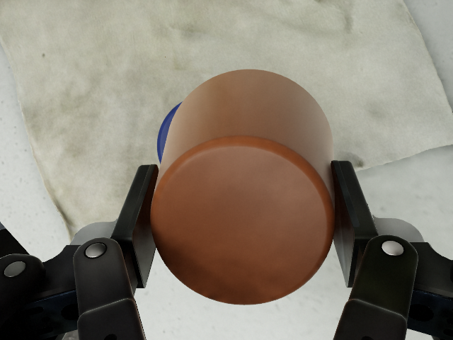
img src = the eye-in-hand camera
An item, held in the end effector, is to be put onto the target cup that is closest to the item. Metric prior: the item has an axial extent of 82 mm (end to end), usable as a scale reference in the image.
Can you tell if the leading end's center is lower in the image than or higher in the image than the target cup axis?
Lower
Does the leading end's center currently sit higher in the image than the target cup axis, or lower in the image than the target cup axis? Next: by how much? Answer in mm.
Lower, 4.7 mm
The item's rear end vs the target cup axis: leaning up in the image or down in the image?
Down
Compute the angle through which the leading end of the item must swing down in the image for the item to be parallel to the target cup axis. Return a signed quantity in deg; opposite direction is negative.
16.8
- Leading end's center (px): (248, 153)
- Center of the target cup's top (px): (206, 145)
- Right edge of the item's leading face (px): (332, 153)
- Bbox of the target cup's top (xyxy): [156, 96, 256, 194]
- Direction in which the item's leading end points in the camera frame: [0.08, -0.30, 0.95]
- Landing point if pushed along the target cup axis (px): (249, 154)
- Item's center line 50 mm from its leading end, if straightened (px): (245, 149)
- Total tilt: 16.8°
